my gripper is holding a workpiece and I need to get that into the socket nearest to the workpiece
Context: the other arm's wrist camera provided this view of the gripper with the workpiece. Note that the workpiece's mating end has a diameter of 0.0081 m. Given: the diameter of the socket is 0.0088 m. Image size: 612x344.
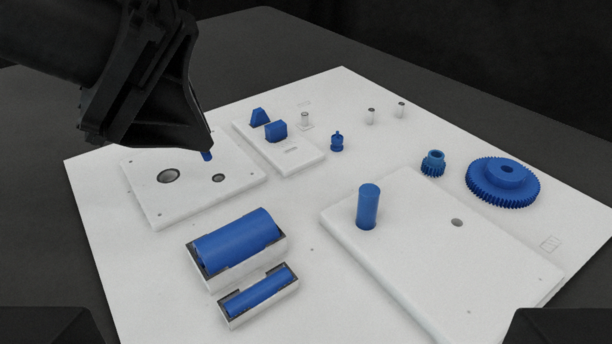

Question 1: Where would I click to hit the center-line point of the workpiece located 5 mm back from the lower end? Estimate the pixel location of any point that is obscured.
(206, 154)
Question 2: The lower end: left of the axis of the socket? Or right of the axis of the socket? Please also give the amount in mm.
left, 5.0 mm
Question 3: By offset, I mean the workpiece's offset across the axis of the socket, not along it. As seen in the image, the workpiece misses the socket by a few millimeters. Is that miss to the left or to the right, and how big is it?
To the left, 5.0 mm
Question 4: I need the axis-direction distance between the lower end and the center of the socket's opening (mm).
26.2 mm
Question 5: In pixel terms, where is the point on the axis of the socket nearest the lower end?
(213, 156)
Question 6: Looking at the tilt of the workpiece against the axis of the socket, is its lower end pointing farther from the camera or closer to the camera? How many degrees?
Can't tell exactly from this view: probably between 21° closer and 15° farther. I'd look again from closer, or from another side.
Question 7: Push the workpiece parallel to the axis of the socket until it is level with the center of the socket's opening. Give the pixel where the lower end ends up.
(213, 179)
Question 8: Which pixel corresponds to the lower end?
(208, 158)
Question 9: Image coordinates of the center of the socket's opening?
(218, 177)
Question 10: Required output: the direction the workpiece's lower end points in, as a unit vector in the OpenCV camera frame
[0.07, 0.61, 0.79]
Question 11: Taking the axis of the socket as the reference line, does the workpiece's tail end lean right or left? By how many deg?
Can't tell exactly from this view: somewhere between 15° left and 16° right. I'd look again from closer, or from another side.
